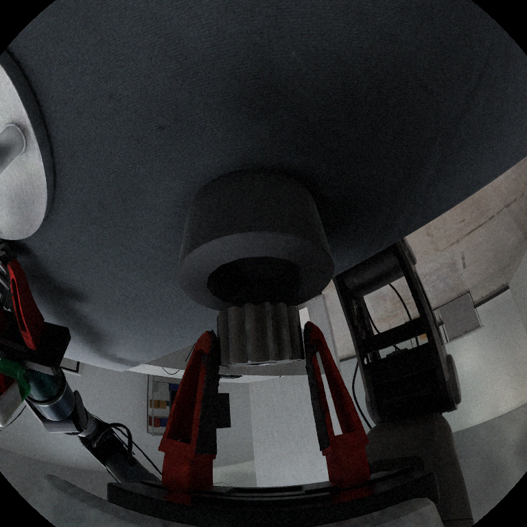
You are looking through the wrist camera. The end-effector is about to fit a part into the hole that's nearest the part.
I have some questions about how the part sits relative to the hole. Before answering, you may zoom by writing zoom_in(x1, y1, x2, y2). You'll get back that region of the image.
zoom_in(150, 230, 310, 390)
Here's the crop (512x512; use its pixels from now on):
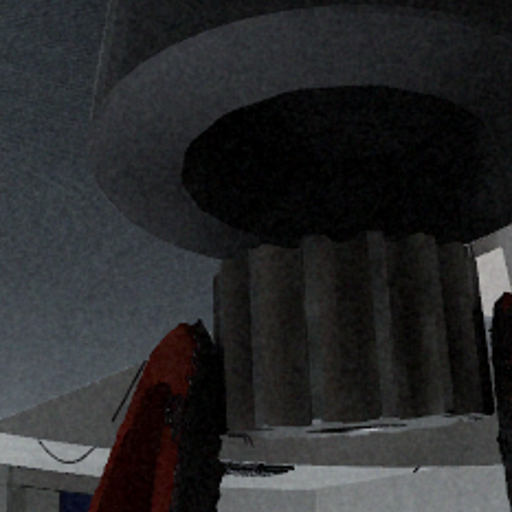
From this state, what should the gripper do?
Tilt the part's back end 6° toward the camera, pivoting on its leading end. Shift the part 23.4 mm toward the camera. Then guide it straight in.
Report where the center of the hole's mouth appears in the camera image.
[340, 178]
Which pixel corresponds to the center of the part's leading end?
[344, 271]
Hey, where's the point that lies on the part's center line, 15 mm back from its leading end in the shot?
[351, 362]
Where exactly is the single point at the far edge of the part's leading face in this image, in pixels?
[347, 301]
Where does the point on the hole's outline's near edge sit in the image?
[334, 85]
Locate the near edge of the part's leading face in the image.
[341, 230]
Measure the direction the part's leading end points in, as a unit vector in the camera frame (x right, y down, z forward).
[-0.08, -0.88, 0.47]
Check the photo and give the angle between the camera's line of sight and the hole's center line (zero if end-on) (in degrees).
61
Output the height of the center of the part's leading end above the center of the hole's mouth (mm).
4.6
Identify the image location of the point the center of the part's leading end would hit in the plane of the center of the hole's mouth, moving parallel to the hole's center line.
[342, 245]
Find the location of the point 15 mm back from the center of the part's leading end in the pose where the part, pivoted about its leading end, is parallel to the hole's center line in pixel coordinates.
[351, 360]
